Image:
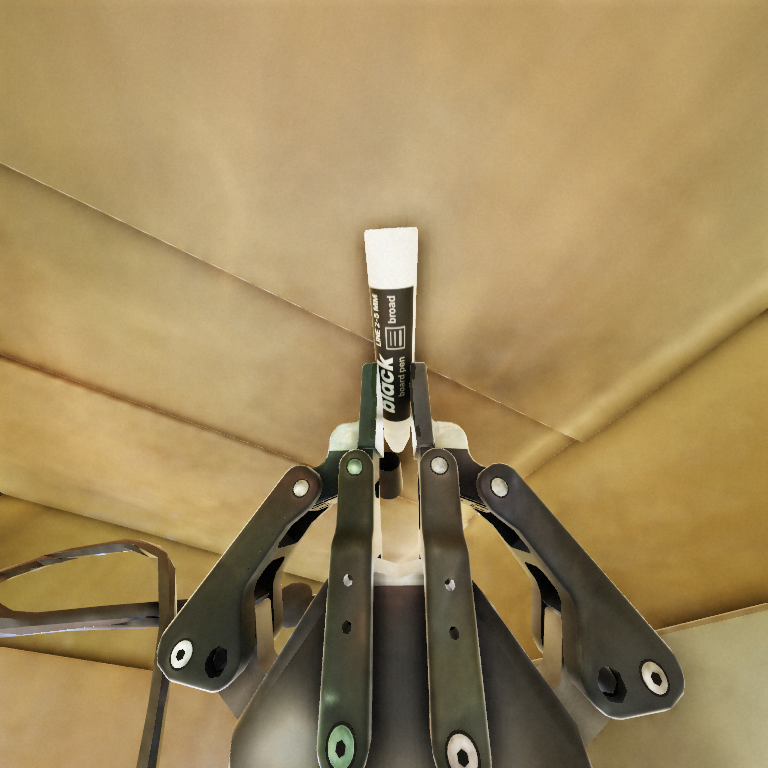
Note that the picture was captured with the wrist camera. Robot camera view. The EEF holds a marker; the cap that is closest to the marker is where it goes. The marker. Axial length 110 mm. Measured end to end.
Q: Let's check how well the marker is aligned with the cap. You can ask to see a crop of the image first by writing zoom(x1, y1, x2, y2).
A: zoom(340, 350, 480, 490)
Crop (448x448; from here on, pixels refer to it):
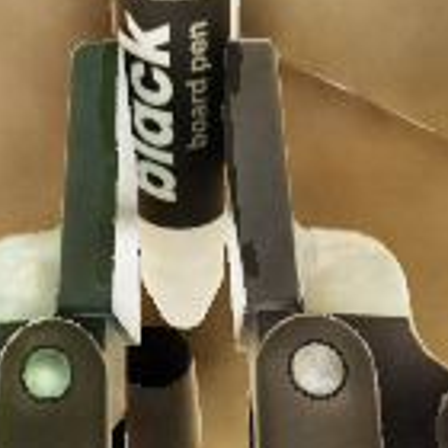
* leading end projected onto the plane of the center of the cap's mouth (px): x=183, y=341
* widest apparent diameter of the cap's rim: 78 px
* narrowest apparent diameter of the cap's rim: 61 px
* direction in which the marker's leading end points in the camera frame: [0.05, 0.83, 0.56]

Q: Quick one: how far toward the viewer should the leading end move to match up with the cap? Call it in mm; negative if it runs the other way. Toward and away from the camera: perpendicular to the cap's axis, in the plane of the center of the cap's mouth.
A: 3

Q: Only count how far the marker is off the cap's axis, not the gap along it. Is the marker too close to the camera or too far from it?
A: Too far

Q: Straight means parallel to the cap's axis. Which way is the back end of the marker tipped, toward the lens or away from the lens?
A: Toward the lens
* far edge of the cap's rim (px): x=152, y=327
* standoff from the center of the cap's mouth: 8 mm
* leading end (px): x=183, y=310
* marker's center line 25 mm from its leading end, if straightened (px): x=182, y=204
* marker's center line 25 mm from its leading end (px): x=180, y=210
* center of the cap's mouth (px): x=152, y=356

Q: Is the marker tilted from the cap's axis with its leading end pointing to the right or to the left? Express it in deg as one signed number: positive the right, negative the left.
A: 1
